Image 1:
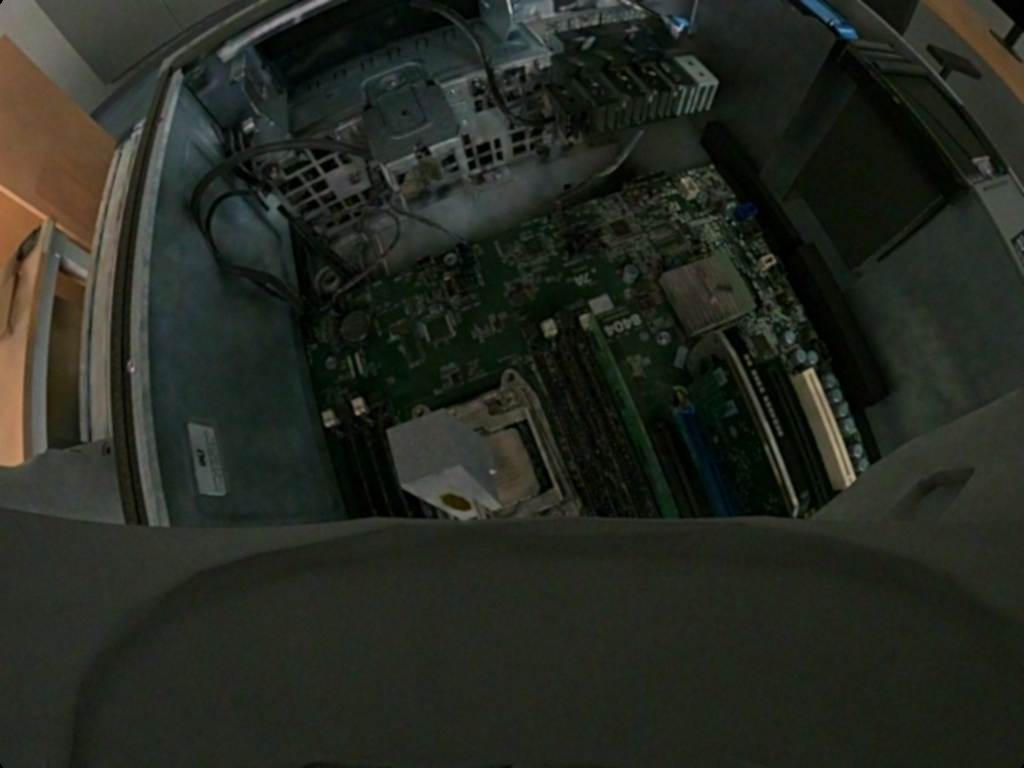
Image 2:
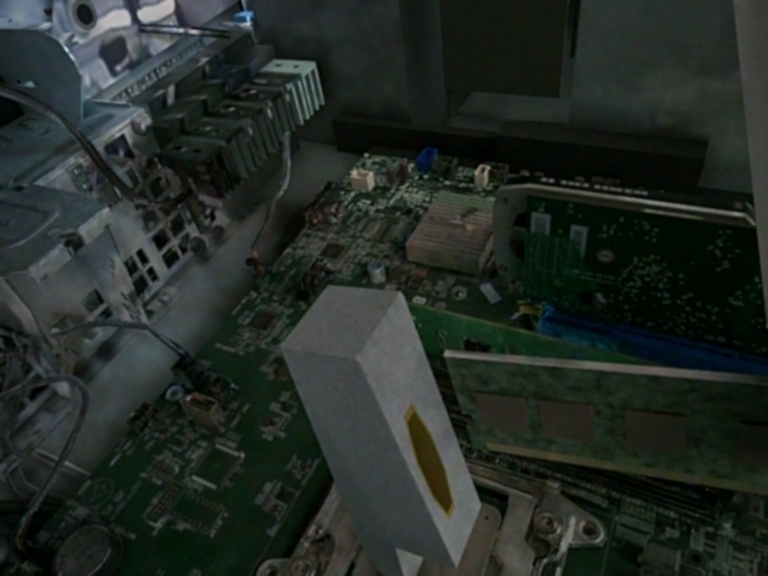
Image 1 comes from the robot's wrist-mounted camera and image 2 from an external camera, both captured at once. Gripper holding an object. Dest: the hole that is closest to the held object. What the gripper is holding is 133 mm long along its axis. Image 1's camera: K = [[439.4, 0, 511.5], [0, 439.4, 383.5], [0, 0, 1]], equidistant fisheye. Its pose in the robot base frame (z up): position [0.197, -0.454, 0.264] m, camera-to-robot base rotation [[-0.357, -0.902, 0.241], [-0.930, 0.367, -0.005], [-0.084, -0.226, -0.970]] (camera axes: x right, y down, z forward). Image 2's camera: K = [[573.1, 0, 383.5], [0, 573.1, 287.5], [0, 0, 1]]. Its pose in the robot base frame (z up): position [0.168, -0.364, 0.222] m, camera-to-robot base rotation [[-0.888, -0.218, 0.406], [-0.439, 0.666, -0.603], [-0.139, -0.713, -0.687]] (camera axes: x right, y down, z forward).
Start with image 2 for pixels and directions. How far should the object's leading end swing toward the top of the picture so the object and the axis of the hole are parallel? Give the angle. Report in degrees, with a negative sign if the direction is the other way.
+4
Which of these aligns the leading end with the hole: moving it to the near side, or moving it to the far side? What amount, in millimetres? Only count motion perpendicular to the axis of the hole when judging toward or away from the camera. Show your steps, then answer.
Image 2: leading end at (460, 402), hole at (431, 466)
Image 1: leading end at (481, 504), hole at (457, 503)
Let g be the gap along the axis, d the offset away from image 2's camera, and s the offset downward in image 2
s ≈ -14.9 mm
In image 2 it looks 3.0 mm out along the axis: 0.91 g + 0.42 d + 0.03 s = 3.0
In image 1 it looks 7.4 mm across the axis (right is positive): 0.68 d - 0.74 s = 7.4
Solving: g = 6.2 mm, d = -5.3 mm
Answer: Far side, 5.3 mm
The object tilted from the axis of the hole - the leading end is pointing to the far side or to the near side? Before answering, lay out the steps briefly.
If it were straight, the object would be seen about 67° from end-on
It's seen about 71° from end-on
Its rear end leans 71 - 67 = 4° to the far side, so its leading end points to the near side
Answer: Near side
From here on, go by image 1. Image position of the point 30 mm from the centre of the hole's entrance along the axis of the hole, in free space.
(483, 580)
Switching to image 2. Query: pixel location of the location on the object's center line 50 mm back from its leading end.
(725, 435)
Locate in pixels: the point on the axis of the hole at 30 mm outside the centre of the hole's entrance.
(565, 502)
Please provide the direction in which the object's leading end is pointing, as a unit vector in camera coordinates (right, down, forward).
[-0.89, -0.03, 0.46]
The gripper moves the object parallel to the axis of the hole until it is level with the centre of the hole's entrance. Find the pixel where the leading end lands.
(435, 397)
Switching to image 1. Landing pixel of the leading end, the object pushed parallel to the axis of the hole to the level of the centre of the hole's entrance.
(475, 488)
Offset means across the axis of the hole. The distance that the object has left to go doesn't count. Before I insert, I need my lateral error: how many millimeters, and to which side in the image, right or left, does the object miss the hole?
7.7 mm, right
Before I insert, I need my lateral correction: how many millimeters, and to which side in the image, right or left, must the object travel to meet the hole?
7.7 mm, left
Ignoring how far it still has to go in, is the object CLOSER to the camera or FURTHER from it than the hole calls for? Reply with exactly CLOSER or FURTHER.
CLOSER
